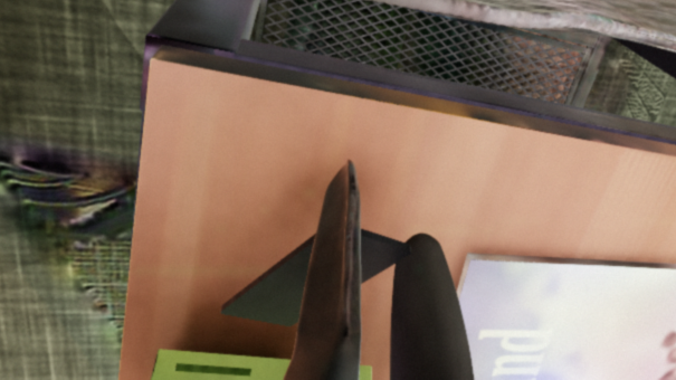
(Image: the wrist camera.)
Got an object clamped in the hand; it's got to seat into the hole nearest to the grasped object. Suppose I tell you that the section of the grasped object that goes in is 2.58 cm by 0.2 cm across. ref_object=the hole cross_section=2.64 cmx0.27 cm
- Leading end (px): (256, 317)
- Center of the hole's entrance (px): (214, 369)
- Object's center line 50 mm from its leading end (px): (339, 261)
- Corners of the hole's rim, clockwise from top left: (176, 363), (251, 368), (250, 376), (174, 370)
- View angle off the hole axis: 17.2 degrees
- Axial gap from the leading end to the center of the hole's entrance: 36.2 mm
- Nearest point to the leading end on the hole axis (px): (226, 334)
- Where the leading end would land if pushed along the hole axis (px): (240, 354)
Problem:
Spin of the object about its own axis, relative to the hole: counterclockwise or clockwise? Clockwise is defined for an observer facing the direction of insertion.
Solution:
Counterclockwise
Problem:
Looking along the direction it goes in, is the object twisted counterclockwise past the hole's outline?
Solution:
Yes.
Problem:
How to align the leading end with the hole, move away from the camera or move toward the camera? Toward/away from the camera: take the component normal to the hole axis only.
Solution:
Toward
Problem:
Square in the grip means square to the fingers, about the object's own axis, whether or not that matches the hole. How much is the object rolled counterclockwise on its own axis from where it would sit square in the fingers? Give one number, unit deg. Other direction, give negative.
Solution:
1.1
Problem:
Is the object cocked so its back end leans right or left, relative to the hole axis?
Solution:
Right
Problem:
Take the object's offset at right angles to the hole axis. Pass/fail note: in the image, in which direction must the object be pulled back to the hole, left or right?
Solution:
Left
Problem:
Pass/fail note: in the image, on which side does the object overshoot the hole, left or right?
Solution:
Right
